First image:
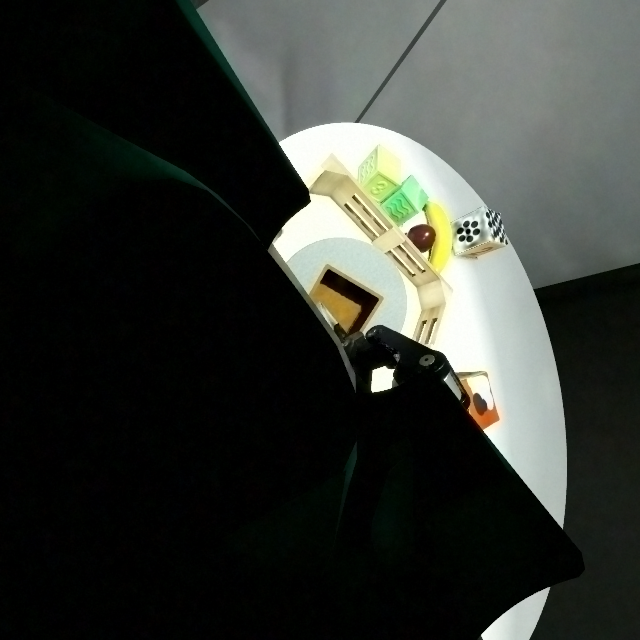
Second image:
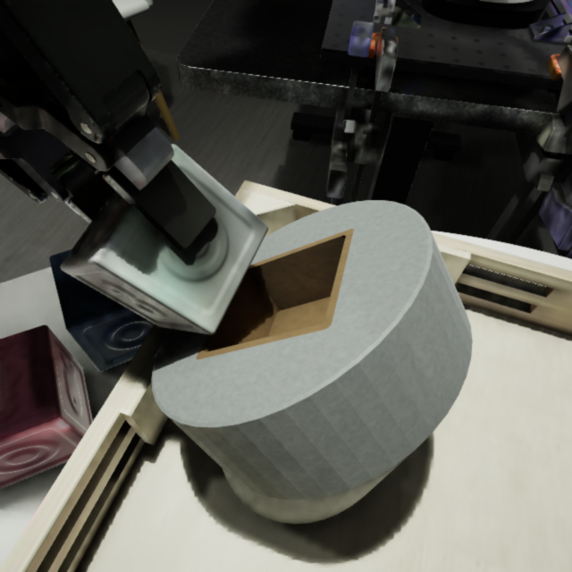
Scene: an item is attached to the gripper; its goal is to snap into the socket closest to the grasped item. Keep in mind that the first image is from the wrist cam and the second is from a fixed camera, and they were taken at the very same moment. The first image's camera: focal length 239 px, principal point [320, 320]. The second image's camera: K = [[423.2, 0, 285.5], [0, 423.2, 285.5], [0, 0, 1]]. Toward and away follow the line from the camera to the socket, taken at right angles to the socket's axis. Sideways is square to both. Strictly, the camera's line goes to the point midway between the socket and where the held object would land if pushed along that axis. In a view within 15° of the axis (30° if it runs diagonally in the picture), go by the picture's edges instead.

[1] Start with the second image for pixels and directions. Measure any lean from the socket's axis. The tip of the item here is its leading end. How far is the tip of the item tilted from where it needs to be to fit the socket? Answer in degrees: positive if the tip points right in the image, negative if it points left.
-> +15.1°
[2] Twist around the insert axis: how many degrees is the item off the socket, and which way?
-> 24.1°, clockwise
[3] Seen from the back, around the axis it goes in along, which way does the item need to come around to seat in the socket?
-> Counterclockwise
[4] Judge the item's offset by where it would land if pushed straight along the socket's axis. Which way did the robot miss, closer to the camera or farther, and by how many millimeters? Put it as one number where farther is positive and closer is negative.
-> +27.5 mm
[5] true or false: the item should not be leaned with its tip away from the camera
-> true
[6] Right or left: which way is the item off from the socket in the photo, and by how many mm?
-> Left, 20.2 mm
